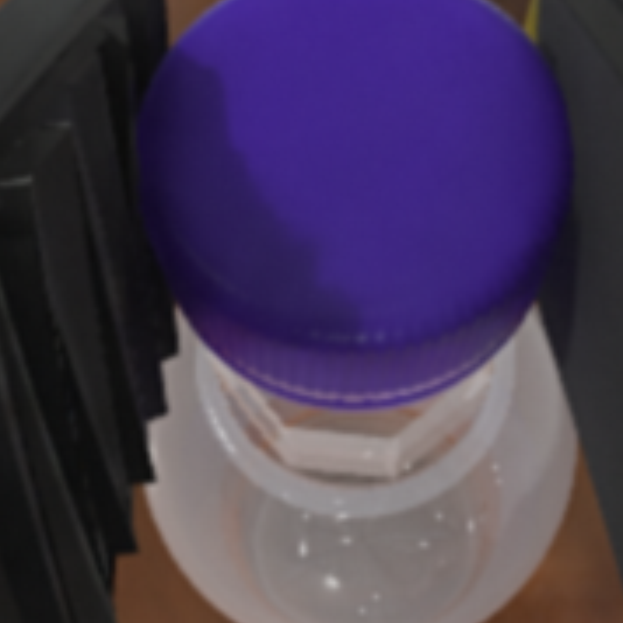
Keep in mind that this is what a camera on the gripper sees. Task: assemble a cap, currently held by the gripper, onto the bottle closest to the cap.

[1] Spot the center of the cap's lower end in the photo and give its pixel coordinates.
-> [355, 232]

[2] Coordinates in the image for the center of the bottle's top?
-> [352, 311]

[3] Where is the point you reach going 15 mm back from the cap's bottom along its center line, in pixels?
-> [354, 137]

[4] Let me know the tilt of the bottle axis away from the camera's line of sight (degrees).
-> 18°

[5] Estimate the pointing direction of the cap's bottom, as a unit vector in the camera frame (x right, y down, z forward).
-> [-0.01, 0.53, 0.85]

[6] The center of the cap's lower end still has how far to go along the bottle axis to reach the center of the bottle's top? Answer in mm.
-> 4.9 mm

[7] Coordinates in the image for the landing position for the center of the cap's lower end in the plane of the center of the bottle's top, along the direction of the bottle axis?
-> [355, 254]

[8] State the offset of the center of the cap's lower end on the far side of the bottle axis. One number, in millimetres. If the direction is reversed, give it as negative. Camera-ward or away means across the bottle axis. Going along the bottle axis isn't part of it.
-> +5.0

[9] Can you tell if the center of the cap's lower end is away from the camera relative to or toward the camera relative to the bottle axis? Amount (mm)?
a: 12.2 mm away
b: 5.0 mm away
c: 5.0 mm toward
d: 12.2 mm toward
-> b

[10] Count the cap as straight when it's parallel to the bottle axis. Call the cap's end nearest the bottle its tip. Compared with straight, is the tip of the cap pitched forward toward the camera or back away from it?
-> The tip is pitched forward toward the camera.

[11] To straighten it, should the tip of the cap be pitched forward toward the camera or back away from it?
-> The tip should be pitched back away from the camera.
